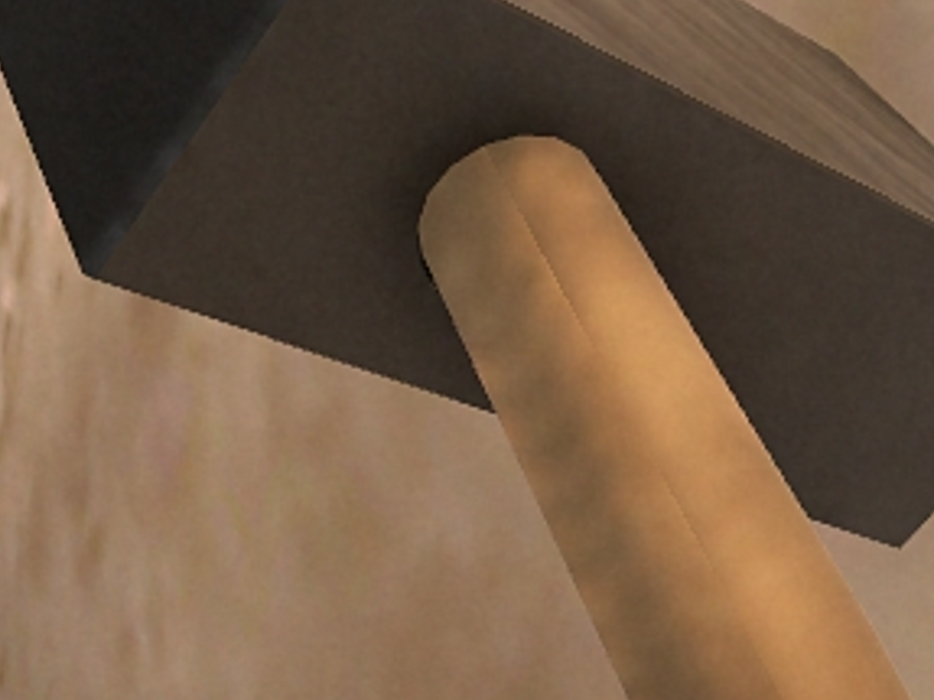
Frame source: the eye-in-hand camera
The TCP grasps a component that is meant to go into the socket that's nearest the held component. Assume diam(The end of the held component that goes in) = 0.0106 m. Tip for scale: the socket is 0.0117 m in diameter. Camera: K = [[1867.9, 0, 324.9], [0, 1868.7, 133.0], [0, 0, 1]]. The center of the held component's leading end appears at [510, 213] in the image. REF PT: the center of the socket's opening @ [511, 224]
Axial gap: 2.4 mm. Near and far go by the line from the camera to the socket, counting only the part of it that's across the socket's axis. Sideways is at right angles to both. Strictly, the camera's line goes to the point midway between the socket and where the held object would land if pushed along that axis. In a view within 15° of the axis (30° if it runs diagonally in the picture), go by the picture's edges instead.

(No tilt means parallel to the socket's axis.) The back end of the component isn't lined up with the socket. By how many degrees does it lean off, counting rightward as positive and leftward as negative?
-5.3°
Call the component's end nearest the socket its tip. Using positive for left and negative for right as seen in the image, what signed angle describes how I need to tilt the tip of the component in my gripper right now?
5.3°
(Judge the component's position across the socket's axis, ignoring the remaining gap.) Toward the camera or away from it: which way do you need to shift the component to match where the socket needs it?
Away
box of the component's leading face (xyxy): [418, 135, 600, 287]
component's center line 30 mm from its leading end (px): [733, 633]
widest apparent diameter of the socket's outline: 204 px
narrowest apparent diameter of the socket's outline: 142 px
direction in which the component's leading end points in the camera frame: [-0.25, -0.58, 0.78]
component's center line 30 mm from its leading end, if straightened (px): [795, 610]
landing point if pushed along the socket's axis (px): [492, 188]
